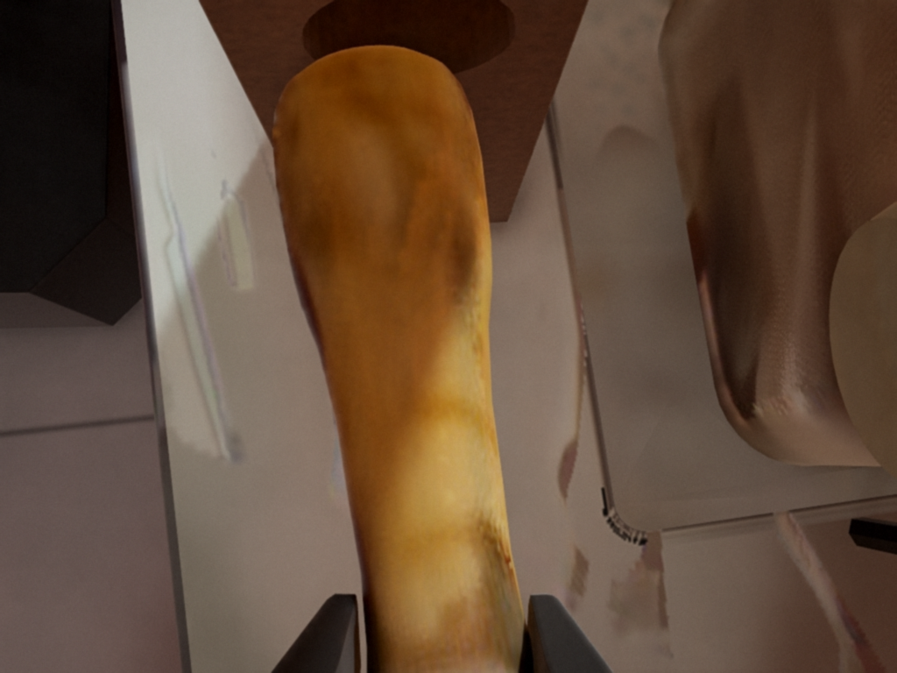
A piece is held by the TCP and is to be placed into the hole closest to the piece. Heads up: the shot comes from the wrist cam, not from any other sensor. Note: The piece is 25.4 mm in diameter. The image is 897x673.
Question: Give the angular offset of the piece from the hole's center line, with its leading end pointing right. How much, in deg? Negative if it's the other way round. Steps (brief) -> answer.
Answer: Leading end at (364, 66)
50 mm back along its center line: (420, 462)
If it were straight, that would be at (389, 465)
The difference has a component of 31.2 px right
At about 8.42 px/mm, that's 31.2 / 8.42 = 3.7 mm
Its rear end leans asin(3.7 / 50) = 4° that way, so its leading end points left
Answer: -4
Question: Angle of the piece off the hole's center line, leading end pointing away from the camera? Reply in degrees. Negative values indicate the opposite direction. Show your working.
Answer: If it were straight, the piece would be seen about 66° from end-on
It's seen about 65° from end-on
Its rear end leans 66 - 65 = 1° closer to the camera, so its leading end points farther from the camera
Answer: 1
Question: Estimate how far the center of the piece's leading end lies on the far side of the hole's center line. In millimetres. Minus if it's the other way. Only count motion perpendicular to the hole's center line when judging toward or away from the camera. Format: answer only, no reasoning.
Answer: -13.4
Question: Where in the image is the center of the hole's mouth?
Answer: (410, 37)
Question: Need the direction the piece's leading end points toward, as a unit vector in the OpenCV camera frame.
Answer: [-0.15, -0.98, 0.14]
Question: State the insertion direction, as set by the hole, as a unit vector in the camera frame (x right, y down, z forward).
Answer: [-0.07, -0.99, 0.12]
